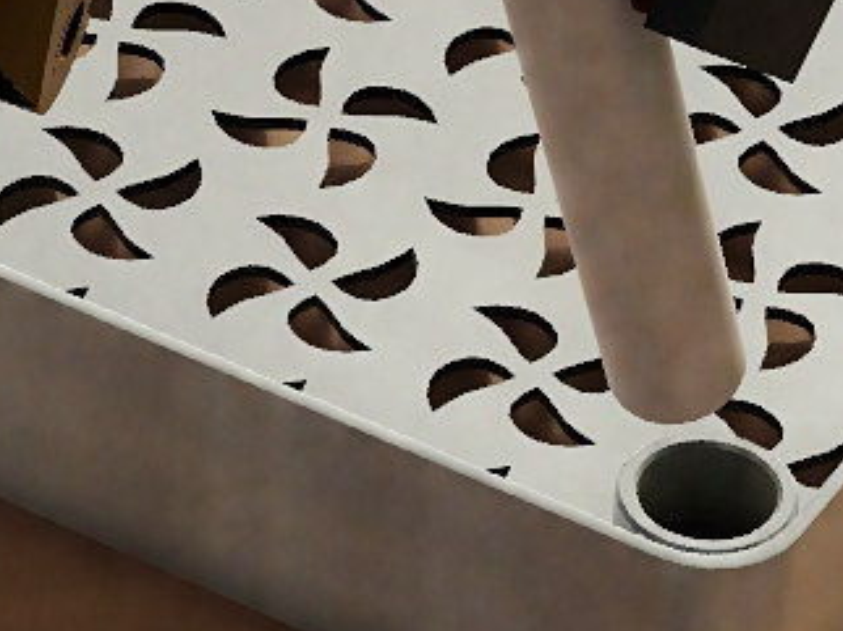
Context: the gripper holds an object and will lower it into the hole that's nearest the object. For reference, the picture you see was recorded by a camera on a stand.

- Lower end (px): (677, 366)
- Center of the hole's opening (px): (707, 490)
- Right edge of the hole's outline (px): (778, 496)
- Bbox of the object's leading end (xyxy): [607, 306, 746, 426]
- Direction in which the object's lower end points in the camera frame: [0.17, 0.51, 0.84]
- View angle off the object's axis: 33 deg
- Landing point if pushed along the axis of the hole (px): (666, 484)
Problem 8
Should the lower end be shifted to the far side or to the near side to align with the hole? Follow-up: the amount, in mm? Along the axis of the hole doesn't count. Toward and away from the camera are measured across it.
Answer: Near side, 0.3 mm
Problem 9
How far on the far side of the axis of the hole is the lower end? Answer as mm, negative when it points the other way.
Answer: +0.3
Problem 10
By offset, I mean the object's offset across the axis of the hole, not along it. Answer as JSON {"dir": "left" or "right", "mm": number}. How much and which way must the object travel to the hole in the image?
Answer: {"dir": "right", "mm": 3.6}
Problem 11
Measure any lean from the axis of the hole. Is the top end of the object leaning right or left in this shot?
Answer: Left.
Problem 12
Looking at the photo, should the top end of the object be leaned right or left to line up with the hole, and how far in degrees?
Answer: Right, 10°
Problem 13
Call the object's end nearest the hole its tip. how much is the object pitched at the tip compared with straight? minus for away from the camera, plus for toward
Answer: -18°
